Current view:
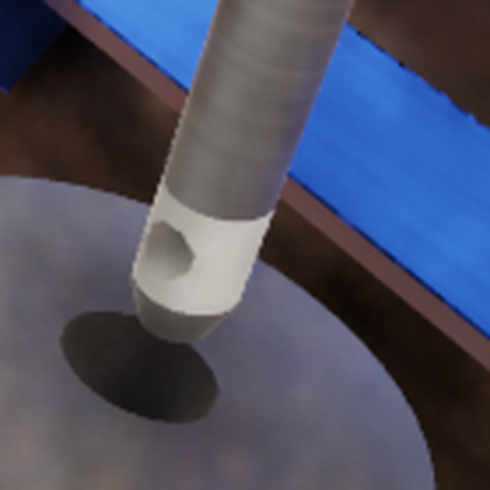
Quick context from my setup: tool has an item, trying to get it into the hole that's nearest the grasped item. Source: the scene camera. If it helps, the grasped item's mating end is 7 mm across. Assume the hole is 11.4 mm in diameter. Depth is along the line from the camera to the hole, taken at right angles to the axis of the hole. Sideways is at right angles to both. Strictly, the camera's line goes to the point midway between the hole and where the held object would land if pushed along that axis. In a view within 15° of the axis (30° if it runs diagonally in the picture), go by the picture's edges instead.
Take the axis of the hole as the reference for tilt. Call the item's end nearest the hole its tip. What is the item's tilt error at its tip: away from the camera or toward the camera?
The tip is off by 5.9° away from the camera.

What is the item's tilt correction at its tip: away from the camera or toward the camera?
The tip needs 5.9° toward the camera.

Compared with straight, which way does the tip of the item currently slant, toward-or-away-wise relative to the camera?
Away from the camera

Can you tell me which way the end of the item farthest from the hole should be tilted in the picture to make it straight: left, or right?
Right

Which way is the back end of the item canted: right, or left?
It's canted left.

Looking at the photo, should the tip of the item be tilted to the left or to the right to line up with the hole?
To the left.
